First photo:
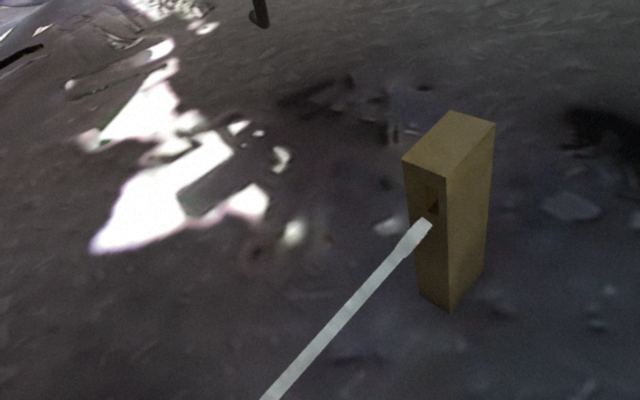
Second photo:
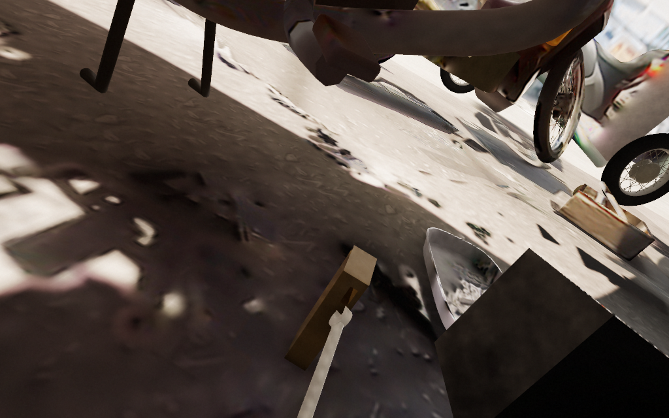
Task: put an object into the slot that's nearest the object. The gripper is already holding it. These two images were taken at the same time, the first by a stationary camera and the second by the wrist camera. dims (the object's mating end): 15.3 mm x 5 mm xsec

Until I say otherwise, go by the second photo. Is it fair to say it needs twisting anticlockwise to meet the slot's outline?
Yes

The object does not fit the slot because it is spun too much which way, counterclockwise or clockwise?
clockwise

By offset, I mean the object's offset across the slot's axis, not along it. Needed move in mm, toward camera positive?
6.3 mm

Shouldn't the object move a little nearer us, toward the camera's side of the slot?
Yes

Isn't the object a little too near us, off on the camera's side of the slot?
No
